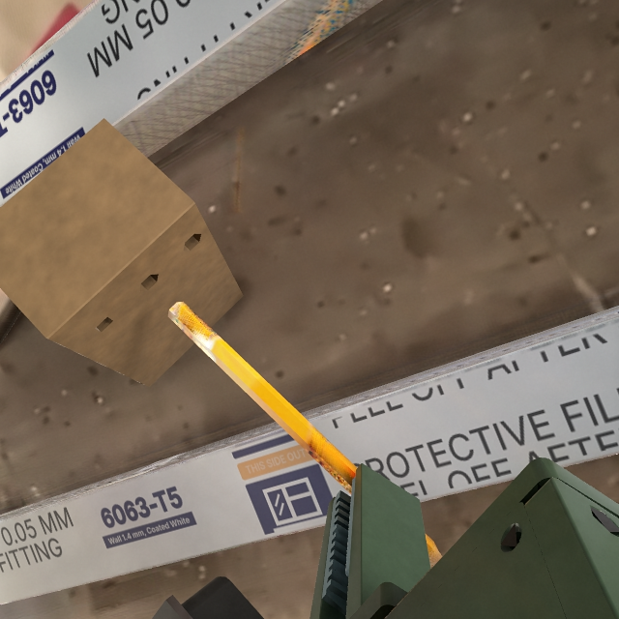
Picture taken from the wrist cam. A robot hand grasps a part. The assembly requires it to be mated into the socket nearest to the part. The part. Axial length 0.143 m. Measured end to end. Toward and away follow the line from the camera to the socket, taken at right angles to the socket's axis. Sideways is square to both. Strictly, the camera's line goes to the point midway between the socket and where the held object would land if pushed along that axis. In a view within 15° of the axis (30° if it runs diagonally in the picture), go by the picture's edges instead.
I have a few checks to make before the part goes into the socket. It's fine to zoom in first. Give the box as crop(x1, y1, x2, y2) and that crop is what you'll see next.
crop(110, 250, 230, 370)
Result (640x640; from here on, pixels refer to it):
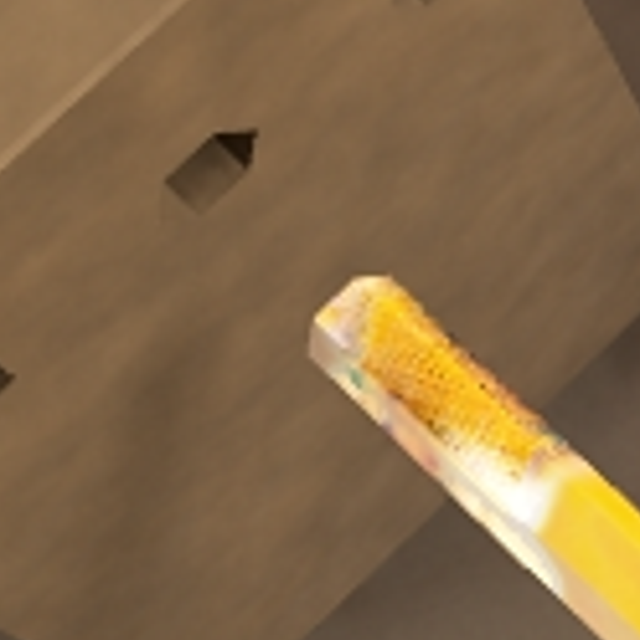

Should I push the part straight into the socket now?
Not yet. Swing the part's tail end 3° to the far side, pivoting on its leading end. Move the part 1.8 mm to the near side. Then push it straight in.
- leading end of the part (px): [348, 314]
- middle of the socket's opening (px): [206, 176]
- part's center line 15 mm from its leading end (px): [486, 447]
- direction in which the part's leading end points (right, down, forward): [-0.72, -0.64, 0.26]
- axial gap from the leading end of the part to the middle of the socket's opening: 14.8 mm
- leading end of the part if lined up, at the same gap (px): [341, 308]
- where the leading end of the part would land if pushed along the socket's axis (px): [214, 183]
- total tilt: 3°
